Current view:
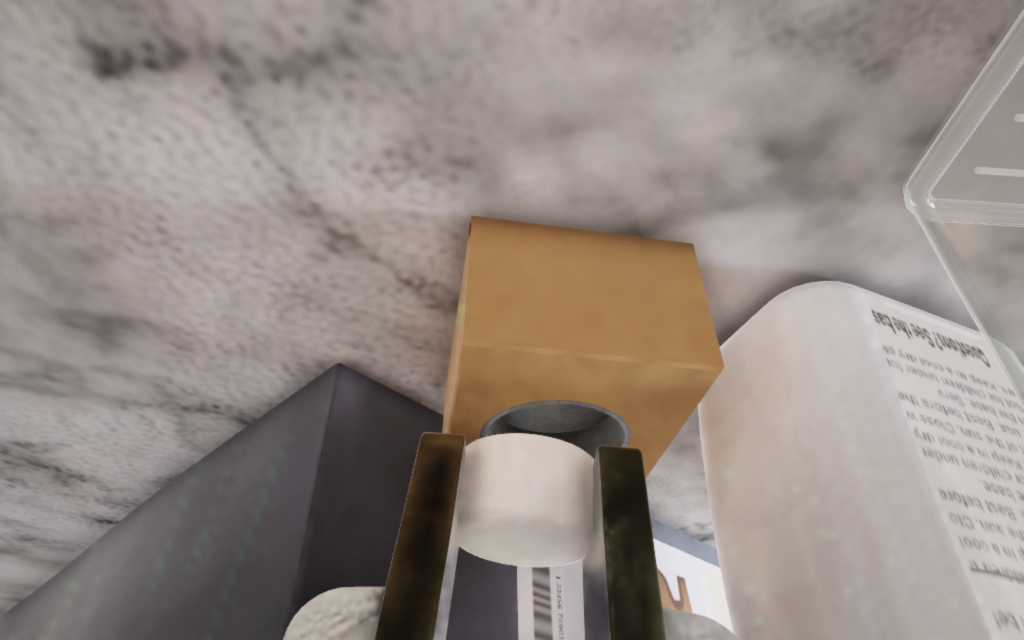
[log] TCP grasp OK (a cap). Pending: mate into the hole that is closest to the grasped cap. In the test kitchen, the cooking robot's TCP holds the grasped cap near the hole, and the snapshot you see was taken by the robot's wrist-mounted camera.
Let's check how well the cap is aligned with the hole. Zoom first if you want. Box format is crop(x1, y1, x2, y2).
crop(320, 280, 680, 640)
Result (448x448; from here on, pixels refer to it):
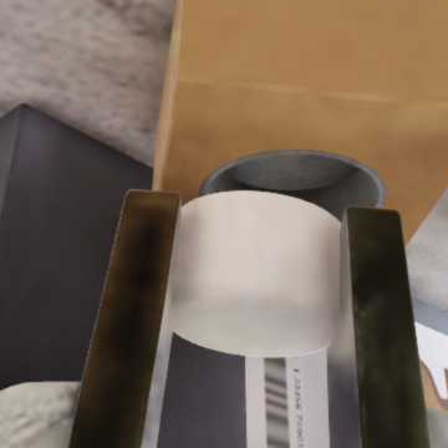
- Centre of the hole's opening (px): [292, 198]
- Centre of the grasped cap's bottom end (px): [259, 232]
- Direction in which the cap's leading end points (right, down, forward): [0.09, -0.77, 0.64]
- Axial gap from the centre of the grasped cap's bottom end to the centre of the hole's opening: 6.6 mm
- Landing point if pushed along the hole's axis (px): [258, 192]
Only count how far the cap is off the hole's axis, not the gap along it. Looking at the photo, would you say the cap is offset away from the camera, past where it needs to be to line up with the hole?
No
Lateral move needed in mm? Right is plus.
5.0 mm
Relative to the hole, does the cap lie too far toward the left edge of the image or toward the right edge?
It lies too far toward the left edge.
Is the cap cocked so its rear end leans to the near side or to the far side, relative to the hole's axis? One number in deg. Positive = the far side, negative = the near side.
0
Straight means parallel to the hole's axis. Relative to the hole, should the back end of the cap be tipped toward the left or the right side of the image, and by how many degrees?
Toward the right side, 5 degrees
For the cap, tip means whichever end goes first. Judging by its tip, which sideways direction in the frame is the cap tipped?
Right
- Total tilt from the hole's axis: 5°
